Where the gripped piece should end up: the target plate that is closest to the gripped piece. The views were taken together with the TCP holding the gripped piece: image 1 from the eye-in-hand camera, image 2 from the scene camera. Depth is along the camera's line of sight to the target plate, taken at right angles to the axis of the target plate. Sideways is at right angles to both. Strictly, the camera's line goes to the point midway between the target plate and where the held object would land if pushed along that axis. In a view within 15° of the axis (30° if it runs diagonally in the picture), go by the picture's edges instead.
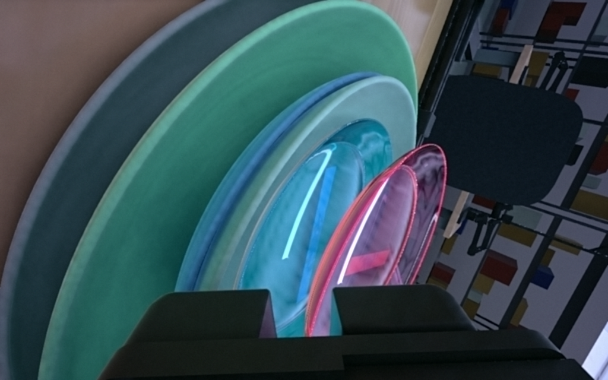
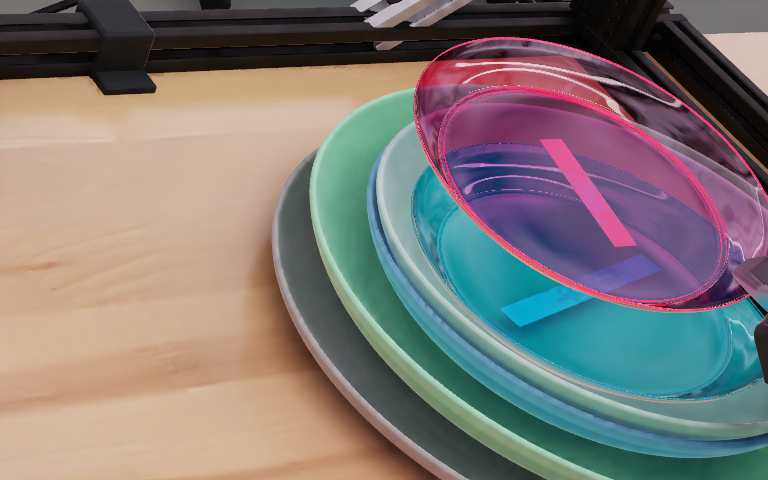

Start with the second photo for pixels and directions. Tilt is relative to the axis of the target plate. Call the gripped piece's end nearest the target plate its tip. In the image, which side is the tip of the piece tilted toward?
Left
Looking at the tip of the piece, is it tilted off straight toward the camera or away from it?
Away
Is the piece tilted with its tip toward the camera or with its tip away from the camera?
It's tilted 4° with its tip away from the camera.
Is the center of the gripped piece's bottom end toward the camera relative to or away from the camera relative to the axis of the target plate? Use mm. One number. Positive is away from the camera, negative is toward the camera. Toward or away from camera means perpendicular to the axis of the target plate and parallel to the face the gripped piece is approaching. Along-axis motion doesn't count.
18.4
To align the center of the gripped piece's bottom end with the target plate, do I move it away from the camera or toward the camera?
Toward
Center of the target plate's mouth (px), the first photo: (341, 260)
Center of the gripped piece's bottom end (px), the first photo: (369, 258)
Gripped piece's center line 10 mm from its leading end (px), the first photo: (383, 266)
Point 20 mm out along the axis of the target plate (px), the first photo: (372, 277)
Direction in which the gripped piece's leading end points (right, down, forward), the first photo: [-0.75, -0.34, 0.57]
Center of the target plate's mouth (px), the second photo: (615, 253)
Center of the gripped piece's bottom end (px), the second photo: (583, 192)
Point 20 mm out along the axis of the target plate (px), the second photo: (636, 213)
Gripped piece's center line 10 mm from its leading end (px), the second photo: (594, 174)
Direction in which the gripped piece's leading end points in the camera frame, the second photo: [-0.37, 0.71, 0.60]
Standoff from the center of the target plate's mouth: 7.6 mm
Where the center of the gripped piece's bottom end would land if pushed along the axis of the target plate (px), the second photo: (576, 207)
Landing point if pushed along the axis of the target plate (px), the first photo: (359, 253)
